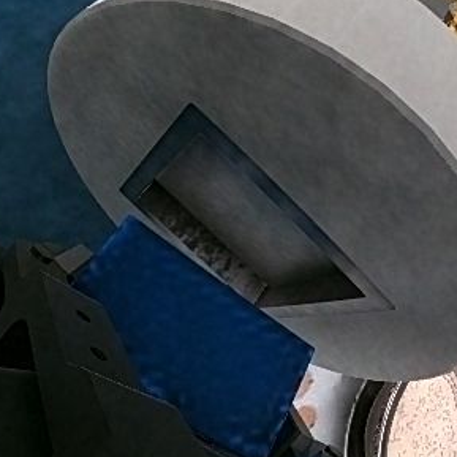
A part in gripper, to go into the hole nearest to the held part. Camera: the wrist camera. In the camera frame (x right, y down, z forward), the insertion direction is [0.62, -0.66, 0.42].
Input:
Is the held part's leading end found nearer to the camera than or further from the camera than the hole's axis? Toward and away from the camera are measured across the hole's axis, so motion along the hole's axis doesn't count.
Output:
further

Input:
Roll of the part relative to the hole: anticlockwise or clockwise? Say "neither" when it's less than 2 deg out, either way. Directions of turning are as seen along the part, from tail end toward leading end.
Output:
anticlockwise

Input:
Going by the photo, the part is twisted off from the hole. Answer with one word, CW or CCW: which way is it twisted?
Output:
CCW

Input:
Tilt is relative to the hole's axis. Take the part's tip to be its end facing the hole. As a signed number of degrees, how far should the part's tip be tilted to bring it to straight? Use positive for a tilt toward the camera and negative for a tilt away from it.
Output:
+10°

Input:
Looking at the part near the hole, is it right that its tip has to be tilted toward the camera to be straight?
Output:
Yes

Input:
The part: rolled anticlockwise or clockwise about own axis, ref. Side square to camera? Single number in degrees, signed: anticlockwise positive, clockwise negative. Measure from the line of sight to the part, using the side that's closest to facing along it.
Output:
-12

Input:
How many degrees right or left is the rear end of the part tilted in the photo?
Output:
6° right.

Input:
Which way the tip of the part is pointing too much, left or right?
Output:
It points too much to the left.
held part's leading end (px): [182, 314]
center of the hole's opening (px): [234, 241]
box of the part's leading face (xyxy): [83, 212, 316, 377]
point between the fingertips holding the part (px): [163, 347]
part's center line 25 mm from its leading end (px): [141, 378]
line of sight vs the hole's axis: 65 deg
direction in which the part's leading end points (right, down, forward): [0.51, -0.62, 0.60]
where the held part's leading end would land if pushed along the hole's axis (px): [230, 253]
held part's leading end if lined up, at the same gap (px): [184, 306]
